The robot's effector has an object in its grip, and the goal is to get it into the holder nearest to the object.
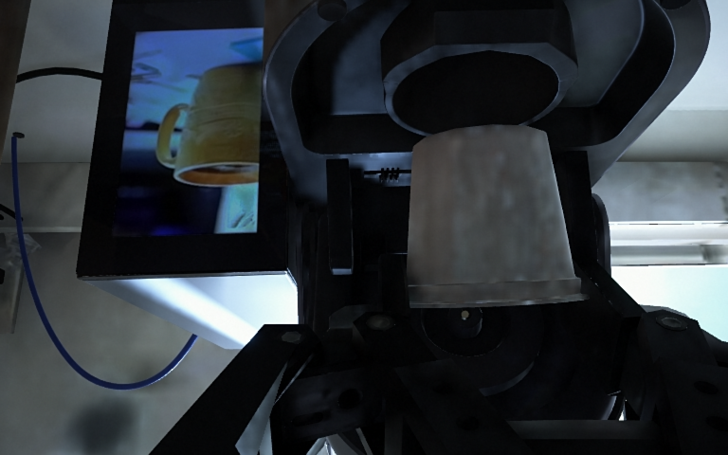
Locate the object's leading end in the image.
(479, 141)
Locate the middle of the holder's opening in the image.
(473, 97)
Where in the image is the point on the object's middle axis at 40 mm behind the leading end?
(488, 285)
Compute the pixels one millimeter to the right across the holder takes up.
3.6
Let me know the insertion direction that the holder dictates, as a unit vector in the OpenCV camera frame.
[-0.03, -0.95, 0.32]
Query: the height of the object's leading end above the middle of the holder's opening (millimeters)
13.3 mm
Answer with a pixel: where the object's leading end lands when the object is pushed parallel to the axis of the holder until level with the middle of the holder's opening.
(474, 99)
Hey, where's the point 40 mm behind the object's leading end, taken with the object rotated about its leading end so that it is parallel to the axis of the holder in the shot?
(494, 281)
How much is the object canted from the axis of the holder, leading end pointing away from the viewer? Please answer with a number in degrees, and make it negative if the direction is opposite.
-13
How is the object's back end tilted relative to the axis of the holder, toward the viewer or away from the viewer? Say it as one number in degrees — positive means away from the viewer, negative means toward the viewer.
13
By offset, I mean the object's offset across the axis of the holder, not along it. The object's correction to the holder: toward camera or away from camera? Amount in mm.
Toward camera, 0.9 mm.
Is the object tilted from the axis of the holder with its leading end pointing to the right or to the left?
right
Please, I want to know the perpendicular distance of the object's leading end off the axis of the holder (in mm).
0.9 mm
